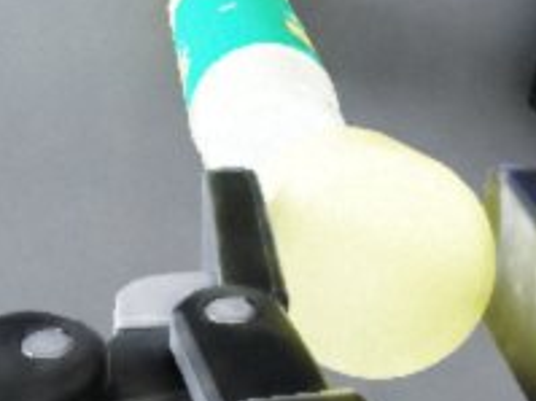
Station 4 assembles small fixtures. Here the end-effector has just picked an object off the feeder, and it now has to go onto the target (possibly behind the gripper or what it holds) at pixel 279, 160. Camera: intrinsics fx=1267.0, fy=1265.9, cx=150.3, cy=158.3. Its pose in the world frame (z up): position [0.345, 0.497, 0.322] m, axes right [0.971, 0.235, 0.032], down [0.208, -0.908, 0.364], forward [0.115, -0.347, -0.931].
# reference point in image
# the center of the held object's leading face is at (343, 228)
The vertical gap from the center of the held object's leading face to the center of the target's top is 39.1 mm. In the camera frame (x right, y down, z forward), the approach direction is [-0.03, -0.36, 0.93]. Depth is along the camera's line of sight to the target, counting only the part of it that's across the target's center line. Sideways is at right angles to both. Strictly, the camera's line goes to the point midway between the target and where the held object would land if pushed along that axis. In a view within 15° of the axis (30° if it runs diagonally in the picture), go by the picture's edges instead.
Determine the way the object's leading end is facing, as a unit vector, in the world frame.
[0.07, -0.25, -0.97]
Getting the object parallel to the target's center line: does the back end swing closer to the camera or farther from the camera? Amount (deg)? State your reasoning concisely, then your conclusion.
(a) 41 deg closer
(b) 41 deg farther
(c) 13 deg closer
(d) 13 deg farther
If it were straight, the object would be seen about 27° from end-on
It's seen about 14° from end-on
Its back end leans 27 - 14 = 13° closer to the camera, so its leading end points farther from the camera
=> d
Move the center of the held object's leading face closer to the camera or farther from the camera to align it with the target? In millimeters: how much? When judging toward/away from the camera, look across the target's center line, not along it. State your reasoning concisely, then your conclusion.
Leading end at (343, 228), target at (279, 160)
Gap along the axis ≈ 39.1 mm
Pushed straight on, it lands at (305, 138)
Its miss has a component of 12.0 px closer to the camera
Scale that way ≈ 5.11 px/mm
Offset = 12.0 / 5.11 = 2.3 mm
=> Farther, 2.3 mm
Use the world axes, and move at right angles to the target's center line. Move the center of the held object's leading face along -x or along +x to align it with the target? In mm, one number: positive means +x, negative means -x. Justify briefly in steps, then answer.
Move right ≈ -5.7 mm, along [0.82, 0.58, 0.00]
Move farther from the camera ≈ 2.4 mm, along [0.58, -0.82, 0.00]
x: -5.7 × 0.82 + 2.4 × 0.58 = -3.3 mm
=> -3.3
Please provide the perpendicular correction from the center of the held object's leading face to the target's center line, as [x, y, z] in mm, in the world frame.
[-3.3, -5.2, 0.0]
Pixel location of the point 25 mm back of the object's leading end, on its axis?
(375, 260)
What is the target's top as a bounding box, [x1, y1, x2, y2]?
[210, 95, 348, 223]
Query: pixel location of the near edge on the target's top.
(256, 100)
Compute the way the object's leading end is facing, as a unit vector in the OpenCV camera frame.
[-0.02, -0.11, 0.99]
